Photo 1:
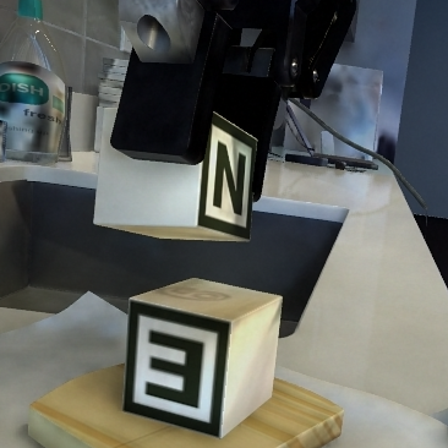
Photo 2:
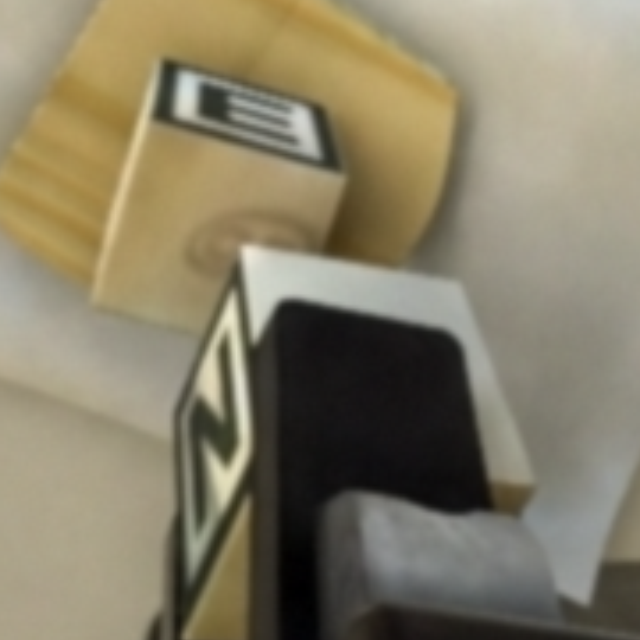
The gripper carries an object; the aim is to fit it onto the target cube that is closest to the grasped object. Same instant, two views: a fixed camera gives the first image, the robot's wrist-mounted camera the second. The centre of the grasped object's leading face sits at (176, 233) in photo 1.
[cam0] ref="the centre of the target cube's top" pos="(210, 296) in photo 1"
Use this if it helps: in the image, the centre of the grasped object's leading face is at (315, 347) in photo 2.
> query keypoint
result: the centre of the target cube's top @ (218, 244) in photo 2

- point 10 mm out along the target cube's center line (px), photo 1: (213, 259)
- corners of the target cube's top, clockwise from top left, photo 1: (125, 296), (192, 276), (285, 295), (232, 320)
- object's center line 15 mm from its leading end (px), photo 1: (181, 179)
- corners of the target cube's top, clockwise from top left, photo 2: (146, 119), (352, 175), (287, 362), (85, 312)
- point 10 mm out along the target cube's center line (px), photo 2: (219, 279)
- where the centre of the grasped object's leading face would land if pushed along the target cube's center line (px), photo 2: (306, 292)
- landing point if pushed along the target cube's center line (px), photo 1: (172, 283)
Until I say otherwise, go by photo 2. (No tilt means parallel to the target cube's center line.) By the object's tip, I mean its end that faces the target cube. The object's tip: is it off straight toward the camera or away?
Toward, by 16°.
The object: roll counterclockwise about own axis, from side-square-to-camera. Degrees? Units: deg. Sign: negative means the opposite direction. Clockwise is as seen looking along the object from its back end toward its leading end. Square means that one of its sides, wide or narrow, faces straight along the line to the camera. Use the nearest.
-27
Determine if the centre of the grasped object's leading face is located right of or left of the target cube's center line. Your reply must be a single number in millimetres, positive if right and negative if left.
11.6
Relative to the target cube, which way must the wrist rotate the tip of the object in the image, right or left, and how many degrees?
Right, 2 degrees
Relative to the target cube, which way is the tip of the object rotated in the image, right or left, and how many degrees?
Left, 2 degrees
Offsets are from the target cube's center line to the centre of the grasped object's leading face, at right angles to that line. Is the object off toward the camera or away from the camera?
away from the camera
